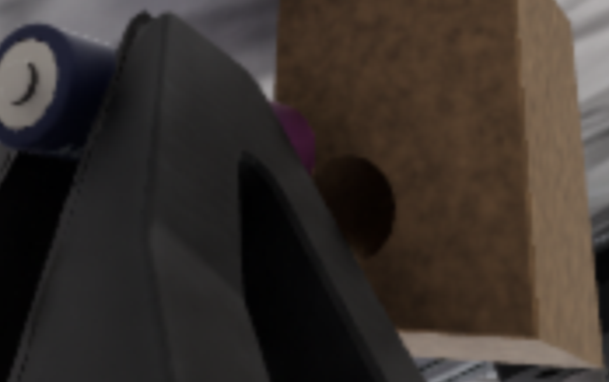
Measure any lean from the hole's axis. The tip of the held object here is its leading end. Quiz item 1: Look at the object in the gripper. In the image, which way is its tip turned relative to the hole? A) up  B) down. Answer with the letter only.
A
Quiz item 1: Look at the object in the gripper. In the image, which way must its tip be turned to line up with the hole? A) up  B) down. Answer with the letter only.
B
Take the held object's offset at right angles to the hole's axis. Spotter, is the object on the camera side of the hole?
No
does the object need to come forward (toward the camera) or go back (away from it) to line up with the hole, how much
forward, 8.6 mm
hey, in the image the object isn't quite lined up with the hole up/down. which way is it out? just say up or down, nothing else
up
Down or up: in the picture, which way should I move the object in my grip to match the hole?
down
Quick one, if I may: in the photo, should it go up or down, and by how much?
Down, 1.6 mm
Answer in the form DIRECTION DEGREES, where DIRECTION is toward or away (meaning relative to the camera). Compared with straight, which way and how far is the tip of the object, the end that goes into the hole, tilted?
toward 3
